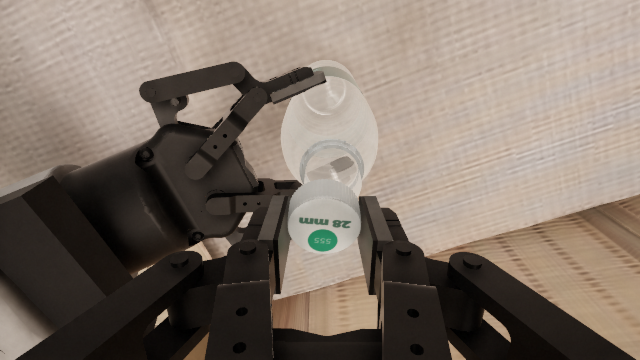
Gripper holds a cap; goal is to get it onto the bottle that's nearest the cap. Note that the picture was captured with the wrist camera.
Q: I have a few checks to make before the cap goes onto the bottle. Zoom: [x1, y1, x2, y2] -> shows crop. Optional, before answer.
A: [240, 130, 380, 270]
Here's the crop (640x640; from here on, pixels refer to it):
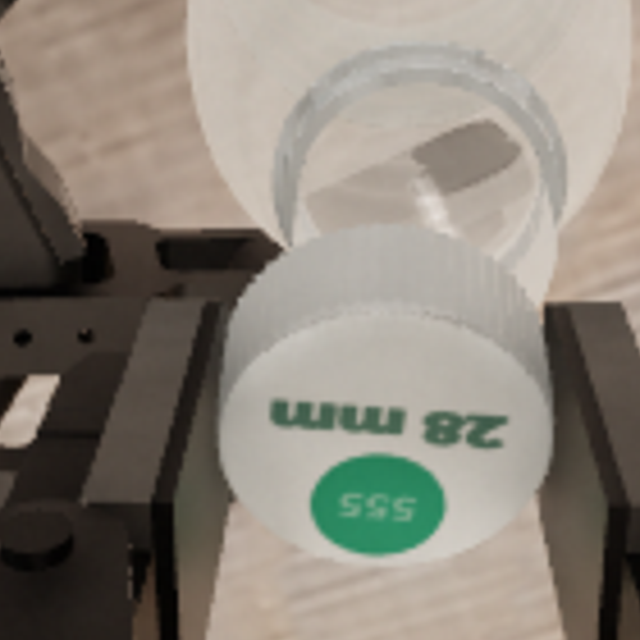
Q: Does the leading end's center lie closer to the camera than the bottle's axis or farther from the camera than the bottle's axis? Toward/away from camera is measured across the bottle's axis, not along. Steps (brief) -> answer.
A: Leading end at (384, 358), bottle at (424, 251)
Gap along the axis ≈ 7.4 mm
Pushed straight on, it lands at (383, 321)
Its miss has a component of 67.5 px farther from the camera
Scale that way ≈ 8.93 px/mm
Offset = 67.5 / 8.93 = 7.6 mm
Final answer: Farther
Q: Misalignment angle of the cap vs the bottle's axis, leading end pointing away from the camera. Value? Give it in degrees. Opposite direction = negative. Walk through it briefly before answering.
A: If it were straight, the cap would be seen about 30° from end-on
It's seen about 37° from end-on
Its back end leans 37 - 30 = 7° farther from the camera, so its leading end points closer to the camera
Final answer: -7
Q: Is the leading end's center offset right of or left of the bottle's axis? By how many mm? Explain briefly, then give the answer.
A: Leading end at (384, 358), bottle at (424, 251)
Gap along the axis ≈ 7.4 mm
Pushed straight on, it lands at (383, 321)
Its miss has a component of 44.2 px left
Scale that way ≈ 10.06 px/mm
Offset = 44.2 / 10.06 = 4.4 mm
Final answer: 4.4 mm left
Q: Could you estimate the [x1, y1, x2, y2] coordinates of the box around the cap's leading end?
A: [224, 221, 545, 479]
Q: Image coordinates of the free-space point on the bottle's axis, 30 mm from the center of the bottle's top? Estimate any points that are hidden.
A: (437, 416)
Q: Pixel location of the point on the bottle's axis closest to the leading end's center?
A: (427, 286)
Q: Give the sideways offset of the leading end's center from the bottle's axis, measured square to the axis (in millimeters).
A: 8.7
